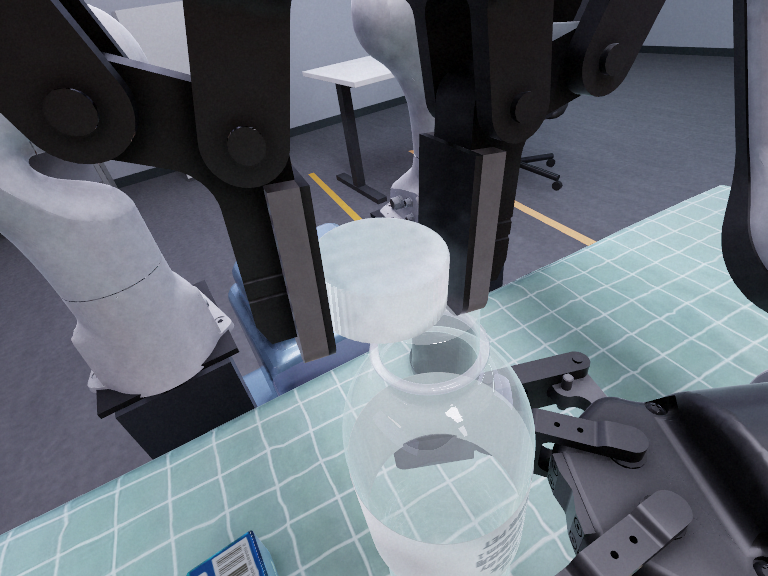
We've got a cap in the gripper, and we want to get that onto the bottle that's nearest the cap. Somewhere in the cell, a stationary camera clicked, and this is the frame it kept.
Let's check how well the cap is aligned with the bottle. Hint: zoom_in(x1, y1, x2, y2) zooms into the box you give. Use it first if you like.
zoom_in(220, 170, 550, 500)
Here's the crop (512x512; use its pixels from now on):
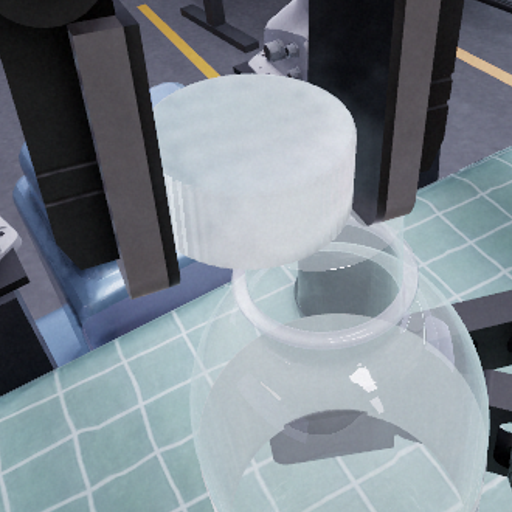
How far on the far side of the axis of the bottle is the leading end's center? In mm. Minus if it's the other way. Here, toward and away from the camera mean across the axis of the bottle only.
-0.5
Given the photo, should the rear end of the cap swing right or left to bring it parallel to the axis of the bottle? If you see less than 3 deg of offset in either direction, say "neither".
left
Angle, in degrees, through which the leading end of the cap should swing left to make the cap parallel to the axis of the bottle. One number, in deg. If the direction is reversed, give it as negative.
-6
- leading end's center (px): [250, 198]
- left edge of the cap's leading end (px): [149, 203]
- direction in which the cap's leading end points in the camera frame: [0.03, 0.79, 0.61]
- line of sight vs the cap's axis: 51 deg
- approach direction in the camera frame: [0.12, 0.79, 0.60]
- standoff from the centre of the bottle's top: 4.2 mm
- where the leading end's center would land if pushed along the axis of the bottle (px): [253, 219]
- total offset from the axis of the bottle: 10.1 mm
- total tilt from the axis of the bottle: 6 deg
